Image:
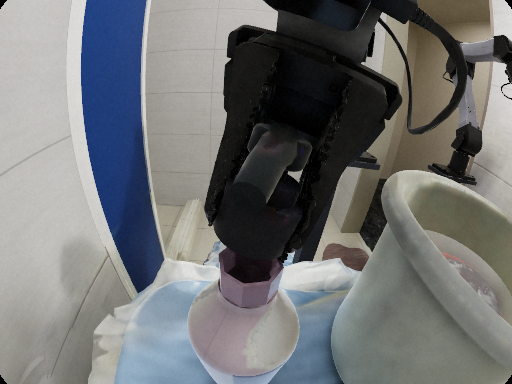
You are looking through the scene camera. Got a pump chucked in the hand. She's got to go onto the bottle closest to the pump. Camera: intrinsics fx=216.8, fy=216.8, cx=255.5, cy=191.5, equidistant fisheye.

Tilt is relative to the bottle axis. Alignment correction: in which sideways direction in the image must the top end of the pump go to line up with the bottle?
Left
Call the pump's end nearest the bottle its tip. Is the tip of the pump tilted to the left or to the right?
The tip is tilted to the left.
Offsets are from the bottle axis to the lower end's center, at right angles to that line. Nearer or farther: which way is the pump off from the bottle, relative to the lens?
Farther
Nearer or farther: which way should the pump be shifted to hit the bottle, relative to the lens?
Nearer
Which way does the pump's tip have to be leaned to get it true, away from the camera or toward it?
Away
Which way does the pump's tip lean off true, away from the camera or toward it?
Toward
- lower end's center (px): (251, 231)
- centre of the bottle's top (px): (250, 261)
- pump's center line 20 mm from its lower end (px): (268, 188)
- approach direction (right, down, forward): [-0.09, 0.88, 0.48]
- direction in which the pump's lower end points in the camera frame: [-0.32, 0.85, 0.42]
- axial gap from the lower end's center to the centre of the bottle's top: 6.7 mm
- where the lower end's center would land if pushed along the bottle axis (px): (249, 244)
